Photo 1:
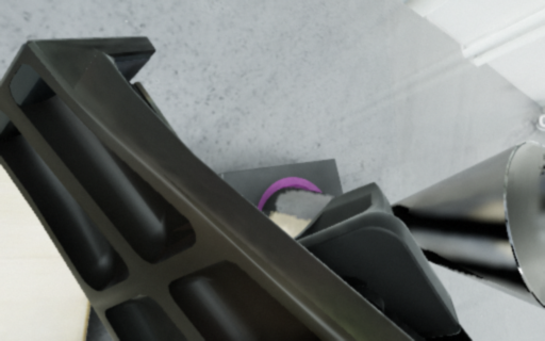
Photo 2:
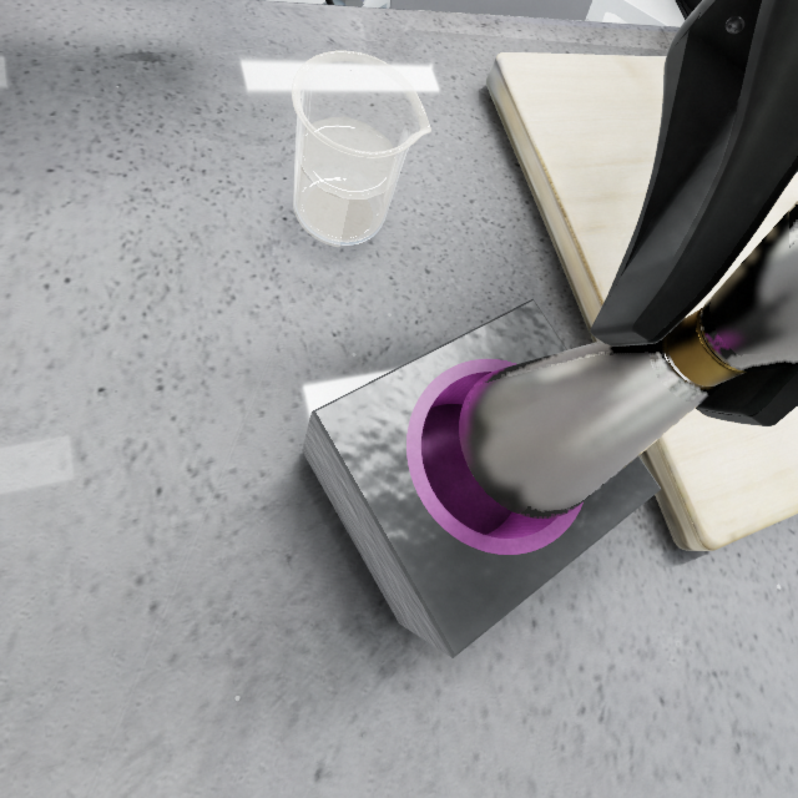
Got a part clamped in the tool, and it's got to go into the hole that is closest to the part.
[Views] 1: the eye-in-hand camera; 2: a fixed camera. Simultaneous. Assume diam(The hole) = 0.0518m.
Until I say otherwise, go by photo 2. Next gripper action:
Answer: Tilt the part's back end 3 degrees toward the bottom of the picture and 5 degrees nearer to the camera, pivoting on its leading end. Move the part 7.2 mm nearer to the camera. Then slide it straight in.
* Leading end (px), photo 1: (295, 227)
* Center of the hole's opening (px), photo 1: (298, 227)
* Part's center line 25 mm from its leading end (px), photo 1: (323, 226)
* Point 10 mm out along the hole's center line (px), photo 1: (309, 226)
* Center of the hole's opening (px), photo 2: (502, 450)
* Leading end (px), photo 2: (530, 439)
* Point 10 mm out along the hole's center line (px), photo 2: (517, 444)
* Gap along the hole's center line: 6.0 mm
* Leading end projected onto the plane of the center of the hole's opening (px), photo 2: (521, 443)
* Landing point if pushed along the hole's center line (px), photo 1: (289, 227)
